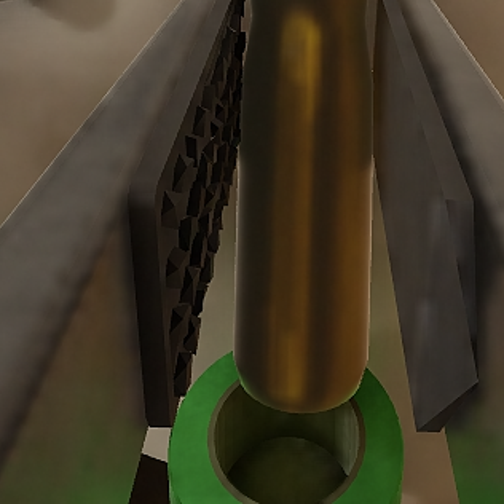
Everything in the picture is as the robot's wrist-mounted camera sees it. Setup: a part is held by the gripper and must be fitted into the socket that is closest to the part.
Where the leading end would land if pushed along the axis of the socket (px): (299, 405)
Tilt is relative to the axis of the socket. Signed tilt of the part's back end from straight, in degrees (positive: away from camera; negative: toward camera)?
+16°
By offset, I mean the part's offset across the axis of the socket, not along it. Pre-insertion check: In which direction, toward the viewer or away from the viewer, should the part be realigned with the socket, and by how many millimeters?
Toward the viewer, 3.8 mm
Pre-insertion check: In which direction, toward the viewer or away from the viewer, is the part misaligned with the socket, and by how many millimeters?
Away from the viewer, 3.8 mm
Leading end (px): (299, 383)
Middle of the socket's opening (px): (286, 429)
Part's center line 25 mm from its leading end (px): (303, 215)
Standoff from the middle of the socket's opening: 4.1 mm
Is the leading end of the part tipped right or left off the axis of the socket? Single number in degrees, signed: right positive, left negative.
-1
